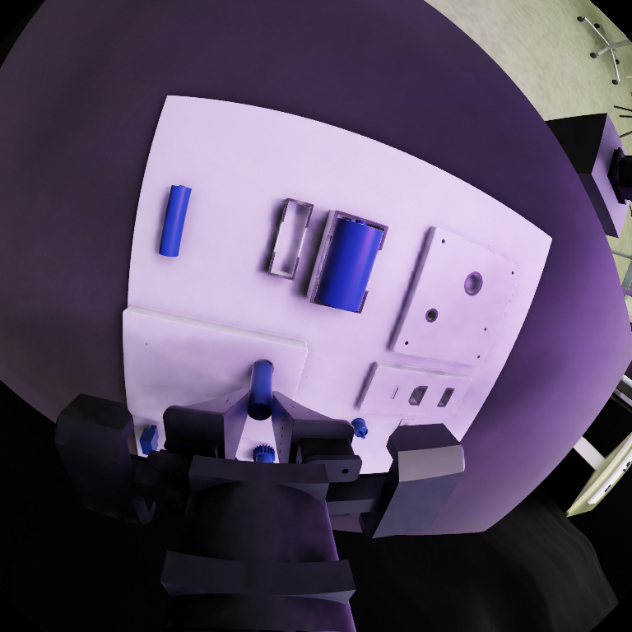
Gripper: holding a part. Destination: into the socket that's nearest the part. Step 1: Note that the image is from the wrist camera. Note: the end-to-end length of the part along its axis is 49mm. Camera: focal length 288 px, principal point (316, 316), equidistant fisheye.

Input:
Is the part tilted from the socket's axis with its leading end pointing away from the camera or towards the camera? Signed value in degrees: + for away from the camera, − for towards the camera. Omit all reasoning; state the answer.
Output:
-4

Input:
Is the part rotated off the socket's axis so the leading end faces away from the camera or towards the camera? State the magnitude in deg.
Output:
4 degrees towards

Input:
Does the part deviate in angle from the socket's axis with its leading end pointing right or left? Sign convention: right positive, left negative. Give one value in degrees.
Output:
1

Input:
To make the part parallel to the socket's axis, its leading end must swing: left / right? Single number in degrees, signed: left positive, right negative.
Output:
1

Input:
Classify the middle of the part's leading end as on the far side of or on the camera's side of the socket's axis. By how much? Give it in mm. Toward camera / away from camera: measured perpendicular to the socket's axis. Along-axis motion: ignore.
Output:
1 mm to the camera's side
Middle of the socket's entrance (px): (263, 368)
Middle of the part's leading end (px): (262, 369)
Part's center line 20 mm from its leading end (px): (261, 384)
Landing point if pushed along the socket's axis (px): (262, 368)
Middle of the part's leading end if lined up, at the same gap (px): (262, 369)
